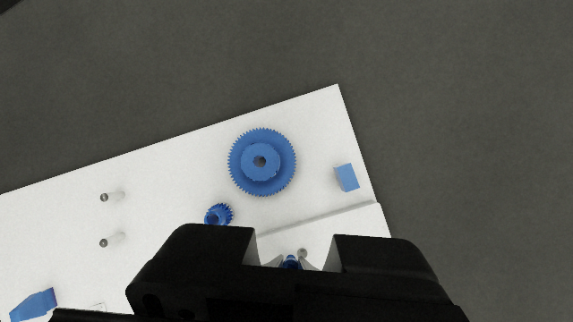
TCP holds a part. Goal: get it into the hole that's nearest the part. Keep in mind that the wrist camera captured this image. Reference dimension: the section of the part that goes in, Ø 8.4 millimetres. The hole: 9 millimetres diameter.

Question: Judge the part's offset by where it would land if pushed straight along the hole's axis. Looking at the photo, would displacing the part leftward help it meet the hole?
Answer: No

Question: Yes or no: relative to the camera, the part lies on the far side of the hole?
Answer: Yes

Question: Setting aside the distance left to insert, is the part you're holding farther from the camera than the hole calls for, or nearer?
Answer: Farther

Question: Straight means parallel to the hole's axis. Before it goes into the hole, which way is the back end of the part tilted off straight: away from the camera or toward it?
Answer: The back end is tilted 12° toward the camera.
